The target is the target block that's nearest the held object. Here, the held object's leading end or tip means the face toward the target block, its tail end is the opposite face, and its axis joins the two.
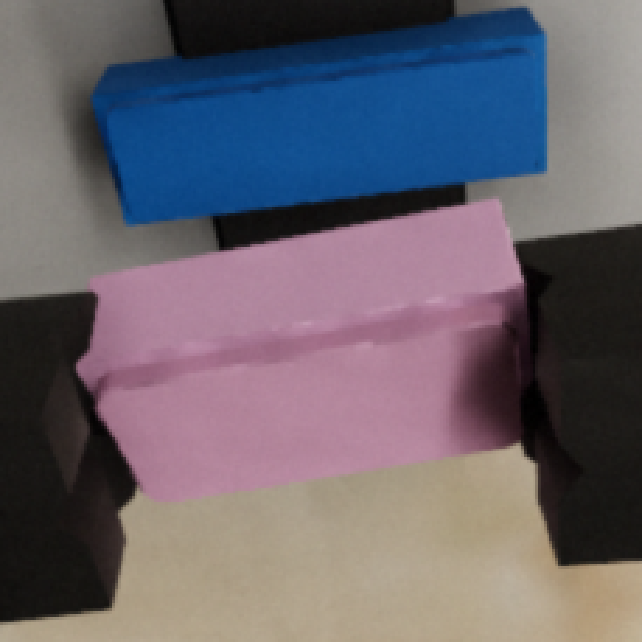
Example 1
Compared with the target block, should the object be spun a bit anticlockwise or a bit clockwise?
clockwise
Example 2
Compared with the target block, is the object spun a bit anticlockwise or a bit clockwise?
anticlockwise
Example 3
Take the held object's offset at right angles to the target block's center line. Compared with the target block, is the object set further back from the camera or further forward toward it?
Further back
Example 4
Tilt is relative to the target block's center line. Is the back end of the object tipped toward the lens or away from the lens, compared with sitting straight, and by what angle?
Away from the lens, 9.7°
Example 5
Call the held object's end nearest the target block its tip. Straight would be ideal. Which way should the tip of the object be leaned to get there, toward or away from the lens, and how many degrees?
Away from the lens, 9.7°
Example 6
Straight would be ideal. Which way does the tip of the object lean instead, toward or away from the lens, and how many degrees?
Toward the lens, 9.7°
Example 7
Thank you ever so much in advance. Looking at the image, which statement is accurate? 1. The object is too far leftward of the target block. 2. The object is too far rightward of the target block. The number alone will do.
1
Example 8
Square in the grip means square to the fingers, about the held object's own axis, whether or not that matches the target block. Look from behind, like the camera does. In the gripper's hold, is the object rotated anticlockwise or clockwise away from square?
It's rotated anticlockwise by 5.2 degrees.
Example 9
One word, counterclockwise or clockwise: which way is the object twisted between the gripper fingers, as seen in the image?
counterclockwise
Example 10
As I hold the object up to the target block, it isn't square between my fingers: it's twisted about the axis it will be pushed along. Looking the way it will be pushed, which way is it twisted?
Counterclockwise
